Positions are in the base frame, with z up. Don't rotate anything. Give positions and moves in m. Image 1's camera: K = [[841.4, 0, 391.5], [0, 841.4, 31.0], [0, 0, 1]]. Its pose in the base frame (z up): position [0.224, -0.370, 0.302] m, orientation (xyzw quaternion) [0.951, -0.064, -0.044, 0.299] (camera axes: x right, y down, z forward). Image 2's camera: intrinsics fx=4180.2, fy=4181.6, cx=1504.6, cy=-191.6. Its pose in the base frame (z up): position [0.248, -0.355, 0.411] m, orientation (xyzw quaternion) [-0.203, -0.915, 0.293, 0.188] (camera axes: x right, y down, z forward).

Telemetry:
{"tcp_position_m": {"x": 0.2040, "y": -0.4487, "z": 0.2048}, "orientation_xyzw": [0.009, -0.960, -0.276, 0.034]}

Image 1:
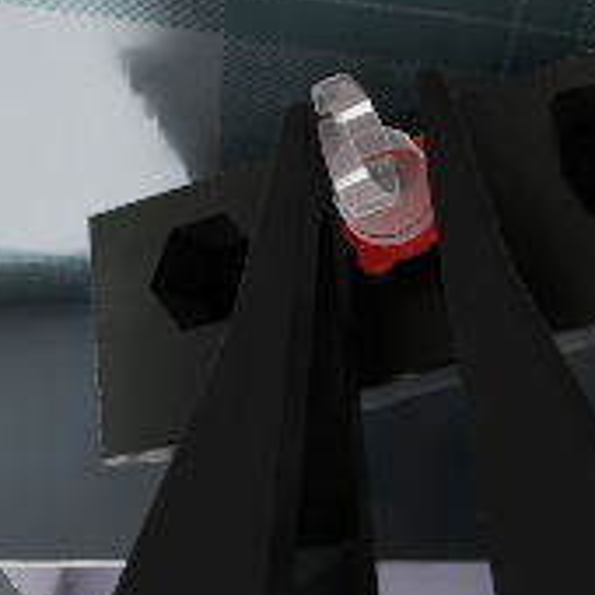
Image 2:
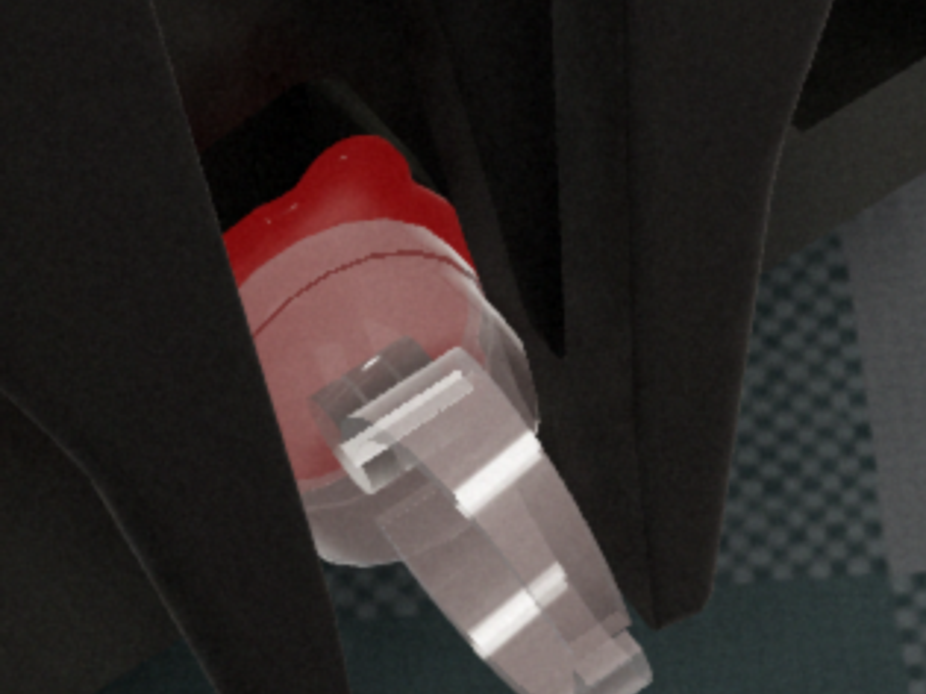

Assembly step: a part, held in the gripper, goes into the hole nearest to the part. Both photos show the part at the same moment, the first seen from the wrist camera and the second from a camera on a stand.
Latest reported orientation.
[0.009, -0.960, -0.276, 0.034]
